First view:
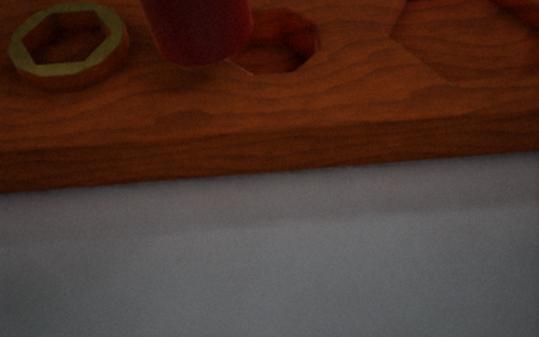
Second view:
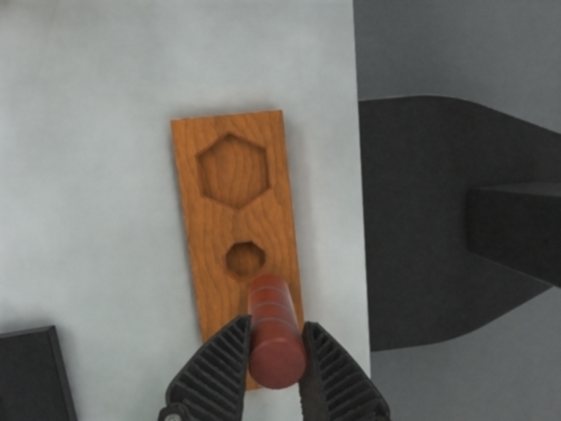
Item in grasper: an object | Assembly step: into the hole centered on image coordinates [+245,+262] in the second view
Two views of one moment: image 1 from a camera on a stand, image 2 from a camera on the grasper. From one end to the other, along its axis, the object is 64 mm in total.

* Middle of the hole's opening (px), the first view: (269, 39)
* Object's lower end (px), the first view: (205, 35)
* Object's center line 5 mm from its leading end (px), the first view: (200, 18)
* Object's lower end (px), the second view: (268, 292)
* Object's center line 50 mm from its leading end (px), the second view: (275, 344)
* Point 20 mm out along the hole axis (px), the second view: (244, 272)
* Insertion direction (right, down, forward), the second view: [-0.09, -0.12, 0.99]
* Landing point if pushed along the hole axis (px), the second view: (267, 285)
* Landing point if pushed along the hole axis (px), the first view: (211, 73)
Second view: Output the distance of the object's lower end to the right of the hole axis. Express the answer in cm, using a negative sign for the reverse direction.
1.28
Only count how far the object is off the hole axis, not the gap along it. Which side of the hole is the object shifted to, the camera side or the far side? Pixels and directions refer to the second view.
The far side, 15.5 mm.
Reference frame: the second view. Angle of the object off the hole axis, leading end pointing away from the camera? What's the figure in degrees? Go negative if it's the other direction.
-6
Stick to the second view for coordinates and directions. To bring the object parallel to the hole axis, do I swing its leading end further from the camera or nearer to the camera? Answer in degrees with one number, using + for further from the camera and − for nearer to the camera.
6
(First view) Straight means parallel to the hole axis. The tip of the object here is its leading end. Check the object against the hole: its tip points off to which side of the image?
Right
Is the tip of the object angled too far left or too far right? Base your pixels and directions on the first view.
Too far right
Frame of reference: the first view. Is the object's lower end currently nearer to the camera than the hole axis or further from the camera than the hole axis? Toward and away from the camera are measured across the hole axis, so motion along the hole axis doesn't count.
Nearer
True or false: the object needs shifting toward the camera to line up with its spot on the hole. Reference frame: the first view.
False
